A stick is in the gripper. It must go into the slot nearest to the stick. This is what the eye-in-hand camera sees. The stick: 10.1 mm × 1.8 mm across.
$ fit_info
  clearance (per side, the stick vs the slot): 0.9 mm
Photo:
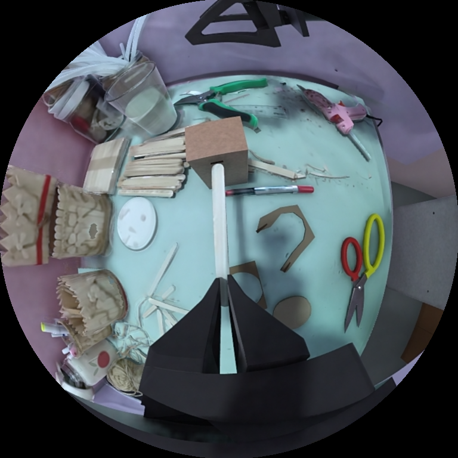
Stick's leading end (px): (217, 164)
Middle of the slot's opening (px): (216, 162)
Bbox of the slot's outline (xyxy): [209, 160, 223, 164]
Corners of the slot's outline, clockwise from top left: (209, 162), (223, 160), (223, 162), (210, 164)
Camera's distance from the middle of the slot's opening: 14.5 cm
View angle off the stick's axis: 59.0 degrees
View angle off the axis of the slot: 62.7 degrees
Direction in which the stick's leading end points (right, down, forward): [-0.06, -0.99, 0.13]
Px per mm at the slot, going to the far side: 0.5
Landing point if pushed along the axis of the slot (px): (216, 158)
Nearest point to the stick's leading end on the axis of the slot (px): (217, 168)
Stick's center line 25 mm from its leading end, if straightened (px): (221, 192)
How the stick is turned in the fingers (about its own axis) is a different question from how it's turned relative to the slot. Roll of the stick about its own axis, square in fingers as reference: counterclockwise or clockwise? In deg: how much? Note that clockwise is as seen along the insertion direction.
Unclear from this view: somewhere between 17.0 degrees clockwise and 22.0 degrees counterclockwise. A closer look or another angle would help.
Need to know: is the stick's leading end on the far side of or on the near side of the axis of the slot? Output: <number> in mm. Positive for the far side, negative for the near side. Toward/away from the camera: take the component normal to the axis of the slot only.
-8
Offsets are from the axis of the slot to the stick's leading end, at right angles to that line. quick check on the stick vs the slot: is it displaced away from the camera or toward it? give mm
toward the camera, 8 mm
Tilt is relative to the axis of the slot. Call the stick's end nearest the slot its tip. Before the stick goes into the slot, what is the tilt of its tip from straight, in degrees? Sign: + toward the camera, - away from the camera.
-4.5°
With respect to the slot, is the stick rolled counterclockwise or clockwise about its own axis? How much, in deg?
Hard to tell from this view: probably between 18.0 degrees clockwise and 21.0 degrees counterclockwise. A closer look or another angle would help.
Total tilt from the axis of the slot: 6.8 degrees
